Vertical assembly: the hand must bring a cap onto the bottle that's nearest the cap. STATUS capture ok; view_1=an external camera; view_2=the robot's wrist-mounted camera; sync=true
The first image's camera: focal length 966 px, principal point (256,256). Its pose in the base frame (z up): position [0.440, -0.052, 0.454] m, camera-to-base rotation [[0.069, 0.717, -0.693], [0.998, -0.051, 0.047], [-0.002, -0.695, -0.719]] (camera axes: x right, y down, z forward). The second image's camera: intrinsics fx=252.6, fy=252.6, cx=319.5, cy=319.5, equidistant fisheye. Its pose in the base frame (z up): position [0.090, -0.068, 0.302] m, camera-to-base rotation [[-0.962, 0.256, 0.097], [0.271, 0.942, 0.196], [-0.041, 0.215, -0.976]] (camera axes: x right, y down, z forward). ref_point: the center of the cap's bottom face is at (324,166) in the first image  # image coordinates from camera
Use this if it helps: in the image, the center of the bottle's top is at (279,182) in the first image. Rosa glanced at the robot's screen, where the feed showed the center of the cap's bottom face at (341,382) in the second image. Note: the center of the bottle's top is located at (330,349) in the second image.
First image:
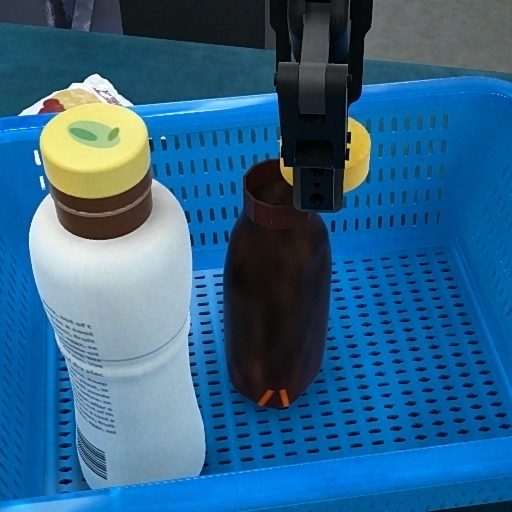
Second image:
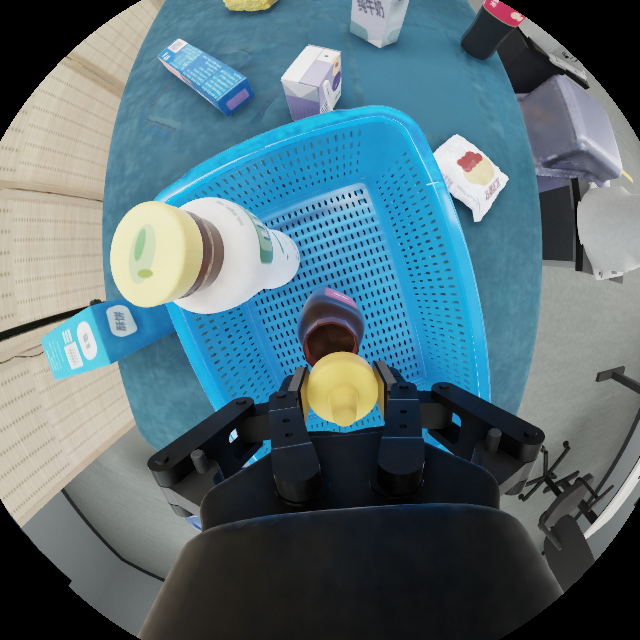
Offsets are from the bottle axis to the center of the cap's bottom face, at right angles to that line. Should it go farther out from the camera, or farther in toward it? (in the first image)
Farther in toward the camera, 4.2 mm.

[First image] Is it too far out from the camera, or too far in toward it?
Too far out from the camera, 4.2 mm.

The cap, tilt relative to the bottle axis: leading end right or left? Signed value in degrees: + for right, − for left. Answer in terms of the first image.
1

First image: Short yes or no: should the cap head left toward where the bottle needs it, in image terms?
Yes

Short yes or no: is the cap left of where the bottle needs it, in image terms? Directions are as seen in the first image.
No

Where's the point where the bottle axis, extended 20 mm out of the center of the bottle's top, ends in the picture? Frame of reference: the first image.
(280,149)

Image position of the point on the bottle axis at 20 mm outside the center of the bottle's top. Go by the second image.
(330,361)

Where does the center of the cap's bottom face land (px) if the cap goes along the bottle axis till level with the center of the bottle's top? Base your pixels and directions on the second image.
(341,377)

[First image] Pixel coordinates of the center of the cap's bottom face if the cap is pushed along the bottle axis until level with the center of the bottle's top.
(323,178)

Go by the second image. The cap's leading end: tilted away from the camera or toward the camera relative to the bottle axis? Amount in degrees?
Away, 1 deg

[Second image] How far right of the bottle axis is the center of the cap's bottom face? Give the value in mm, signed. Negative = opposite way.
5.7

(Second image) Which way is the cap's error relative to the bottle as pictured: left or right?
Right
